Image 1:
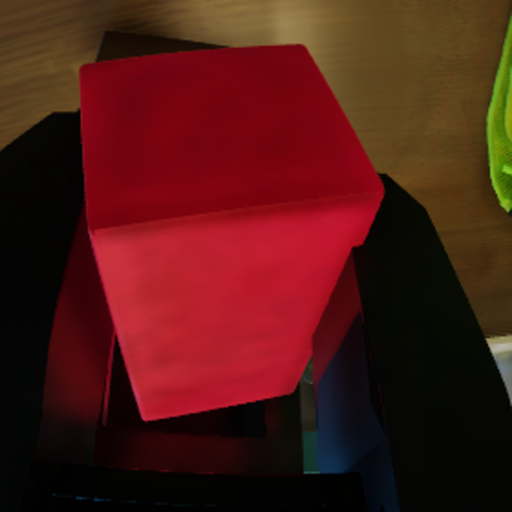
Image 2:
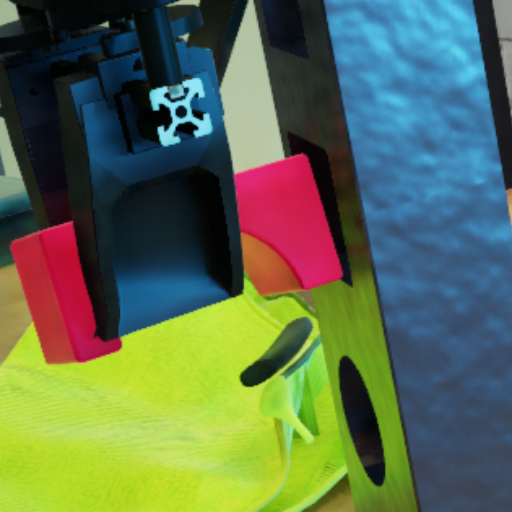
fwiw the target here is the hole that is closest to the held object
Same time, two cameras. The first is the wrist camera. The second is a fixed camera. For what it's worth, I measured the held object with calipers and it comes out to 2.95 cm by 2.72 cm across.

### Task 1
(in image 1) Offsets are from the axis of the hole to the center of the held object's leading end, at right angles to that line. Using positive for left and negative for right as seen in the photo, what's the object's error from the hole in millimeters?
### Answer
-2 mm
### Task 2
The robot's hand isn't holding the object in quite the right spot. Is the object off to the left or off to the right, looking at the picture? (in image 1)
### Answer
It's off to the right.
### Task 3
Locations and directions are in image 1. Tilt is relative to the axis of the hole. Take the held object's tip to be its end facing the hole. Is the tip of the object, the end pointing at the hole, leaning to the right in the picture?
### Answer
Yes
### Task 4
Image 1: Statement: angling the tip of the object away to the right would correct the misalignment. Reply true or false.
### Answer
false
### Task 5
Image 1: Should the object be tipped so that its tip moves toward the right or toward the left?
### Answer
Its tip should move toward the left.
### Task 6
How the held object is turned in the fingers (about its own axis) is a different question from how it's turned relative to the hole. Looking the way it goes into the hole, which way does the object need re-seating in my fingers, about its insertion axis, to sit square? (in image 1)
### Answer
Clockwise
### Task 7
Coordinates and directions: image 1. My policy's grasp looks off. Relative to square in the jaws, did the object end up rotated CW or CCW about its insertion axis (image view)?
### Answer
CCW
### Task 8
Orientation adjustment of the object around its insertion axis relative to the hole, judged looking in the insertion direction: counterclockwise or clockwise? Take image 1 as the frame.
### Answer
clockwise
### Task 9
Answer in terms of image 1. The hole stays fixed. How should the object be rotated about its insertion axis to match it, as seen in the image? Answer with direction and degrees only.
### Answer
clockwise 13 degrees
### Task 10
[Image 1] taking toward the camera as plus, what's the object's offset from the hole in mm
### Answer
-3 mm
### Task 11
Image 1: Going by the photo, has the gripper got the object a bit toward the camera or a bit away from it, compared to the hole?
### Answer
A bit away from the camera, 3 mm.
